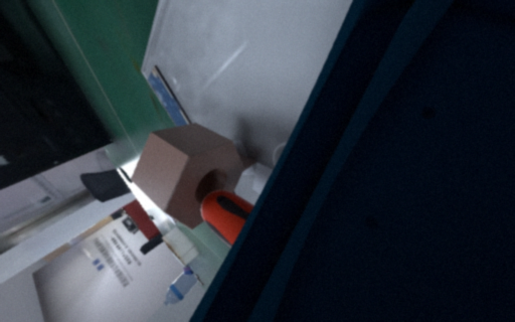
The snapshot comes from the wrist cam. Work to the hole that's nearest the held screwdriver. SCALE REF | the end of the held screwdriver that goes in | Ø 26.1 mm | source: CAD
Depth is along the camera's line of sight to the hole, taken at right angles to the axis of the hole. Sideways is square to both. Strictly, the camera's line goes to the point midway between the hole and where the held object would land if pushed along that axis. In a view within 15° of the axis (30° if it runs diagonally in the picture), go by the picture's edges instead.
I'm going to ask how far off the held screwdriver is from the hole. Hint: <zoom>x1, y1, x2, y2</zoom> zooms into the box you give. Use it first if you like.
<zoom>170, 150, 280, 260</zoom>
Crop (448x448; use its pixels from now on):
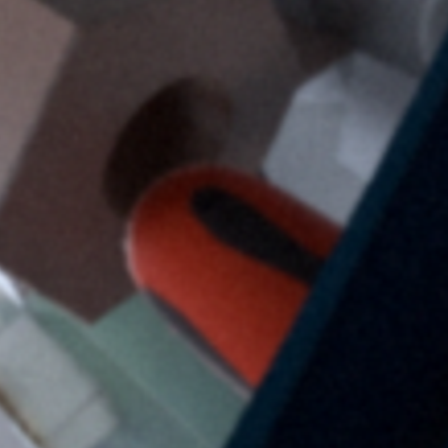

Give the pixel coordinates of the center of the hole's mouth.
[173, 149]

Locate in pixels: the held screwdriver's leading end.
[156, 203]

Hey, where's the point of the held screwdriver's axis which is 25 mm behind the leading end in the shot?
[278, 293]

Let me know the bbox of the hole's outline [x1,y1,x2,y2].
[103, 74, 232, 222]

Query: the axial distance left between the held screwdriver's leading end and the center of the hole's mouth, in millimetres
4.2 mm

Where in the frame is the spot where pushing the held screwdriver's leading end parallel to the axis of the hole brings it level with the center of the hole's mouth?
[138, 190]

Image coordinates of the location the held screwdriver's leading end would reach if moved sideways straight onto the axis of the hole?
[190, 161]

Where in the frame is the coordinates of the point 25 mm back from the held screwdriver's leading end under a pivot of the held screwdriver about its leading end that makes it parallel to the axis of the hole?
[272, 292]

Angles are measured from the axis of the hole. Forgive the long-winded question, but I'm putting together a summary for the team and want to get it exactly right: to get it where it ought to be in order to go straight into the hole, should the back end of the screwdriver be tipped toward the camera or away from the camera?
Toward

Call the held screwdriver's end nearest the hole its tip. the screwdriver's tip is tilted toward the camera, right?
yes
